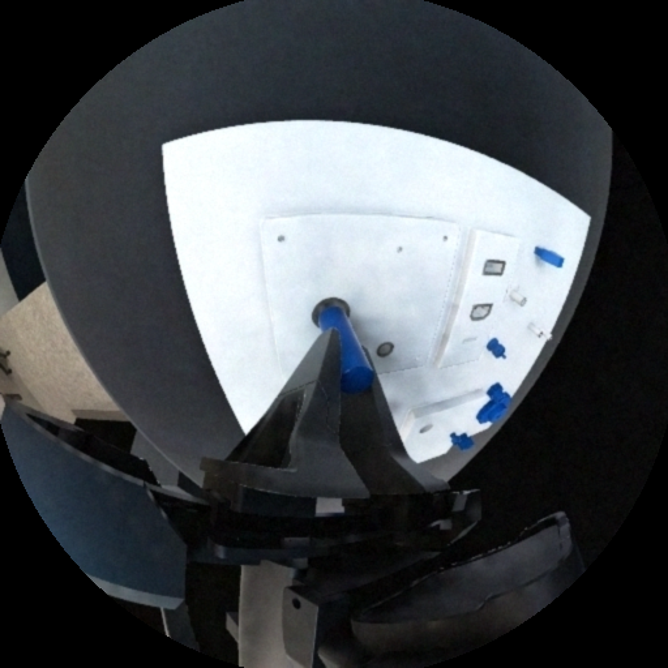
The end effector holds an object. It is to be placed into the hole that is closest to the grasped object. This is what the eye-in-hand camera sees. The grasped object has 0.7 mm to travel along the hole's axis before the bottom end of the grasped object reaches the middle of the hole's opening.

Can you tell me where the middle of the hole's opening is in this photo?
[331, 314]
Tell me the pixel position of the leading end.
[331, 318]
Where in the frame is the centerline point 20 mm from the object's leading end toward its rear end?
[339, 339]
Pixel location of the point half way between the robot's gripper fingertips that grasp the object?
[340, 340]
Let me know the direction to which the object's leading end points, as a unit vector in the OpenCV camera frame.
[-0.20, -0.57, 0.79]
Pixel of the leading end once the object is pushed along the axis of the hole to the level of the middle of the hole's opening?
[331, 317]
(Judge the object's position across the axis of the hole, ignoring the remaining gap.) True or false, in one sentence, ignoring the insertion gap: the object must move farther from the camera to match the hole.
False, it must not move farther from the camera.
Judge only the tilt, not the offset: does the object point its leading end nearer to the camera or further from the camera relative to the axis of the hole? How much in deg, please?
0.4 deg further
